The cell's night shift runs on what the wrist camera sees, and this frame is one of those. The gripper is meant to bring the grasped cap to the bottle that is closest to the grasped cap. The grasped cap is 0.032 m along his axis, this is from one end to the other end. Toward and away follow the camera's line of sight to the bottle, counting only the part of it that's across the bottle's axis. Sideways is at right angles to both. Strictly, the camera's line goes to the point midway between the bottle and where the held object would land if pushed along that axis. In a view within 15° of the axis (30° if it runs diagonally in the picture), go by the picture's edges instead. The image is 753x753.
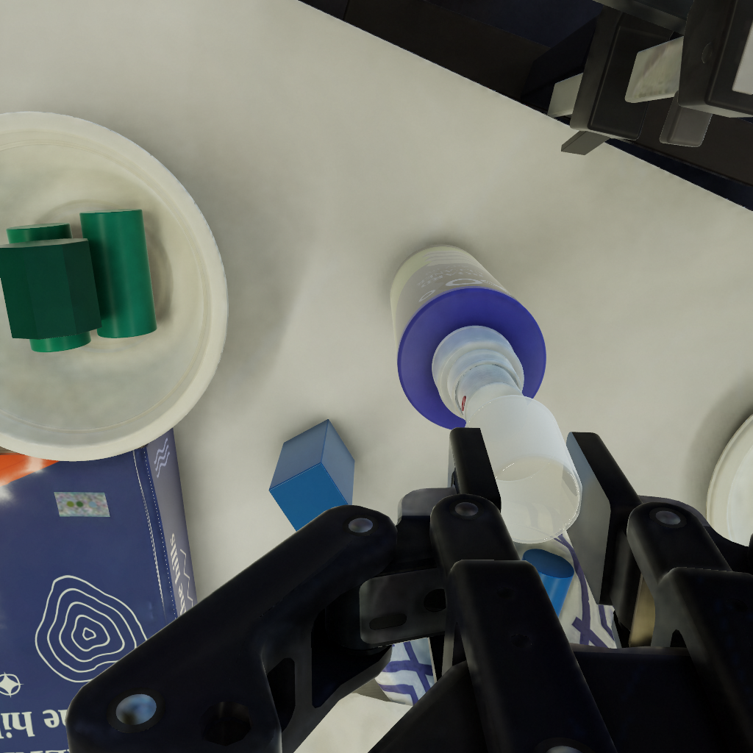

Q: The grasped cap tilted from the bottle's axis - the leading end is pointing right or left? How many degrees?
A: 2° right
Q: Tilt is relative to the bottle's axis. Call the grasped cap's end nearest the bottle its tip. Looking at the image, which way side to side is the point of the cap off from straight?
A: Right
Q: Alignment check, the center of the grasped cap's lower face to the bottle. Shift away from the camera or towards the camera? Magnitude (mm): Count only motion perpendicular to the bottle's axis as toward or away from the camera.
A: 2 mm towards
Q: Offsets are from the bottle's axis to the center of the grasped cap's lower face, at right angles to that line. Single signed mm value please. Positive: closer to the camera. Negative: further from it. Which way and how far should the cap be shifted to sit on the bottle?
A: 2
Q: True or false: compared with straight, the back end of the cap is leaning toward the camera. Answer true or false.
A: false
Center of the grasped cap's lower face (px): (510, 439)
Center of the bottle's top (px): (496, 413)
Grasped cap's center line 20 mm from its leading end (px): (523, 476)
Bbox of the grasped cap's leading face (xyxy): [462, 395, 559, 482]
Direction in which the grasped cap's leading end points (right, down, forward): [0.02, -0.33, 0.94]
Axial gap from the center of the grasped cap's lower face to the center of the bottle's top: 15 mm
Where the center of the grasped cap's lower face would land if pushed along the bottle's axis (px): (501, 419)
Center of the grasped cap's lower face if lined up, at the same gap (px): (505, 433)
